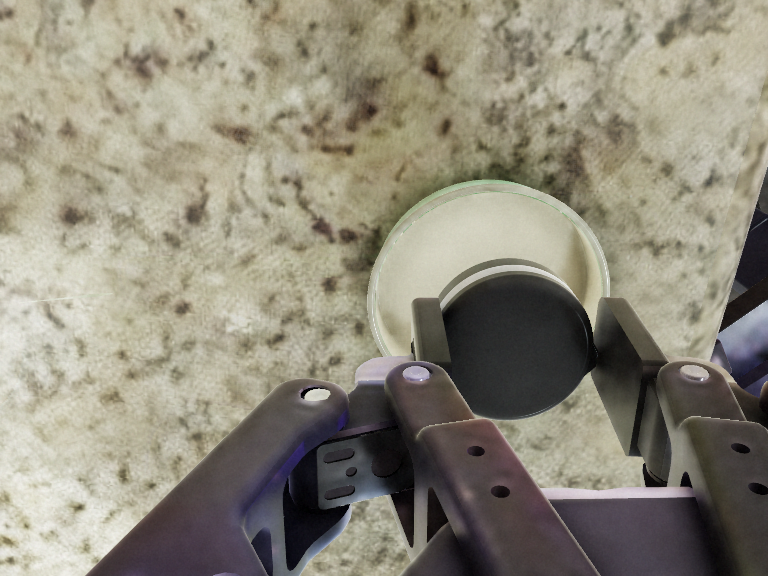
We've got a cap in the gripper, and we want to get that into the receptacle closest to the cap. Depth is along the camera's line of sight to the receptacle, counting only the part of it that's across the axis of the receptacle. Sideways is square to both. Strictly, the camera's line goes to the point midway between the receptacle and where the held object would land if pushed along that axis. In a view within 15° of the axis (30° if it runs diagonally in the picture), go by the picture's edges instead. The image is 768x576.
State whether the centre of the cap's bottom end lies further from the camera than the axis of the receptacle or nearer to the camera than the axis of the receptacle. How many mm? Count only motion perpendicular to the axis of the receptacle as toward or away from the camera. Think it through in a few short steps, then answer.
Leading end at (503, 329), receptacle at (488, 304)
Gap along the axis ≈ 29.0 mm
Pushed straight in, it lands at (486, 287)
Its miss has a component of 16.1 px nearer to the camera
Scale that way ≈ 3.0 px/mm
Offset = 16.1 / 3.0 = 5.4 mm
Answer: 5.4 mm nearer
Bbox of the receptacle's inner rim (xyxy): [374, 191, 603, 403]
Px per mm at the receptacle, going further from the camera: 3.0
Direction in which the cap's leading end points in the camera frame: [-0.02, -0.37, 0.93]
